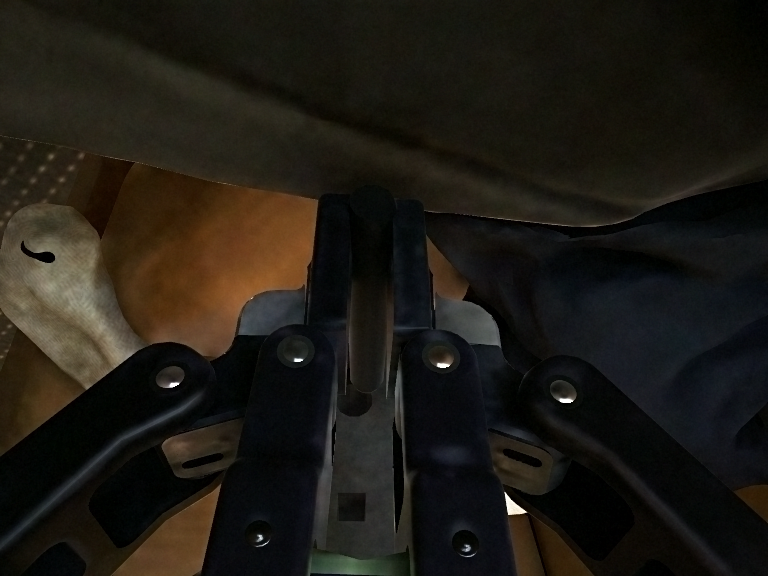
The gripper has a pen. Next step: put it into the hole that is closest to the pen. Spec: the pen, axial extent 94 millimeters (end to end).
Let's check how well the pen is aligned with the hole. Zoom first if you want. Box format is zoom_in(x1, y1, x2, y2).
zoom_in(300, 270, 470, 440)
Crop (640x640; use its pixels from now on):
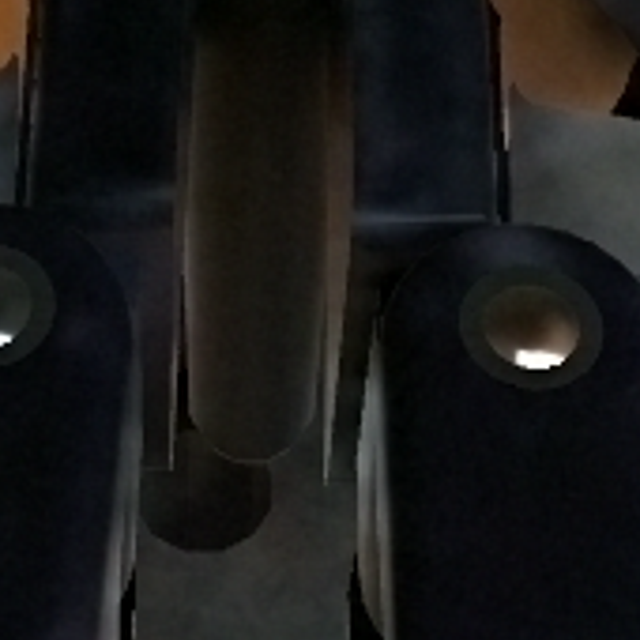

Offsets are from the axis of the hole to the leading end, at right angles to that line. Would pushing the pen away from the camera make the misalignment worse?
Yes

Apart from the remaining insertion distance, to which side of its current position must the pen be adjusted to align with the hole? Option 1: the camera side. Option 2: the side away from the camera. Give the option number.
1

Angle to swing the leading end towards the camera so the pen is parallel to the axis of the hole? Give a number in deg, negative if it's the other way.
7.4

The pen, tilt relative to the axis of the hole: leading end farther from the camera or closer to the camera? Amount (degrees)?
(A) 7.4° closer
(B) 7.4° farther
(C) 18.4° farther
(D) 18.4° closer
B

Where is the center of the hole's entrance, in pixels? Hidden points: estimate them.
[203, 489]

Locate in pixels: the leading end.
[251, 417]

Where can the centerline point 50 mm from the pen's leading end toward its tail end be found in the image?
[259, 144]

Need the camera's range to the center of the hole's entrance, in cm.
21.1 cm

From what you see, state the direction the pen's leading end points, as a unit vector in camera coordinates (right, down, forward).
[-0.04, 0.51, 0.86]

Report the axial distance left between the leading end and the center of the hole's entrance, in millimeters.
9 mm

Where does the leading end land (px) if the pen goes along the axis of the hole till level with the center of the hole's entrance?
[249, 465]

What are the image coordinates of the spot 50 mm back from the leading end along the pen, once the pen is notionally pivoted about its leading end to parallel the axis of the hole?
[265, 68]
